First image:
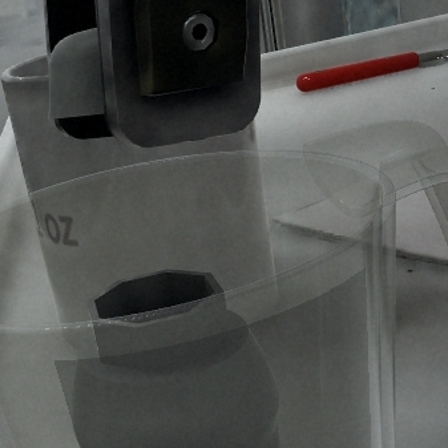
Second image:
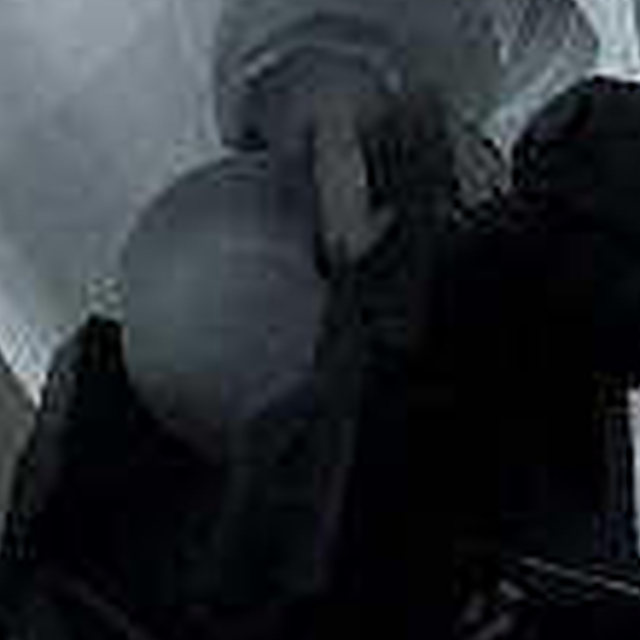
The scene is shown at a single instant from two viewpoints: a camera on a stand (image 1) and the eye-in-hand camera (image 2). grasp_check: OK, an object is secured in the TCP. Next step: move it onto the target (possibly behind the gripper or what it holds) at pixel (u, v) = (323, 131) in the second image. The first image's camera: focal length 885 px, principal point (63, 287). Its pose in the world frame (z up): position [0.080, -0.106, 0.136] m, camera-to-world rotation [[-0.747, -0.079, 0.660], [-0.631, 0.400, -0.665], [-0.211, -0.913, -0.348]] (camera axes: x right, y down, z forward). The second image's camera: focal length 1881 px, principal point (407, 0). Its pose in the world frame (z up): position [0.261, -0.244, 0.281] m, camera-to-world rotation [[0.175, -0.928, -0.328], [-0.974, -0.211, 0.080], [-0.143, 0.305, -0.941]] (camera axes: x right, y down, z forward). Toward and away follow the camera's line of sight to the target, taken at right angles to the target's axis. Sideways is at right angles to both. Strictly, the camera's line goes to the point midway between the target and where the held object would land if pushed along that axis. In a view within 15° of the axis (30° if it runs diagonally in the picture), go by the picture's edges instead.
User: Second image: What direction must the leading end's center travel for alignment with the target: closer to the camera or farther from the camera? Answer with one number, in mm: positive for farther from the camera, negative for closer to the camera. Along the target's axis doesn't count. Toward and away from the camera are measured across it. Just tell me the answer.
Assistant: -3.8
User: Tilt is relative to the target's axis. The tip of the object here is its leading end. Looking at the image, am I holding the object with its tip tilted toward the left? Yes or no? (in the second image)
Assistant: Yes
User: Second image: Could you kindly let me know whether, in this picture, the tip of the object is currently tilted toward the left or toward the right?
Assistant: The tip is tilted toward the left.
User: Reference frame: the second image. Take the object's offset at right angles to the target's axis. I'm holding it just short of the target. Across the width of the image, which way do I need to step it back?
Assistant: To the left.
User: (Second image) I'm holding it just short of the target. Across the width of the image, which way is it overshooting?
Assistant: To the right.
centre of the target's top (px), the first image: (153, 296)
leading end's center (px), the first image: (142, 109)
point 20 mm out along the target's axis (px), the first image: (132, 188)
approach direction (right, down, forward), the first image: [0.21, 0.91, 0.35]
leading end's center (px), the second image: (268, 290)
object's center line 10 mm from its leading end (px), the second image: (267, 337)
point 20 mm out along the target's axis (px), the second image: (289, 199)
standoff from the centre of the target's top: 33.2 mm
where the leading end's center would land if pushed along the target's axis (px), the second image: (327, 165)
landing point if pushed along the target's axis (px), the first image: (177, 295)
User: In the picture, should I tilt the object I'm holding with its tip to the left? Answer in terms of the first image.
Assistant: No
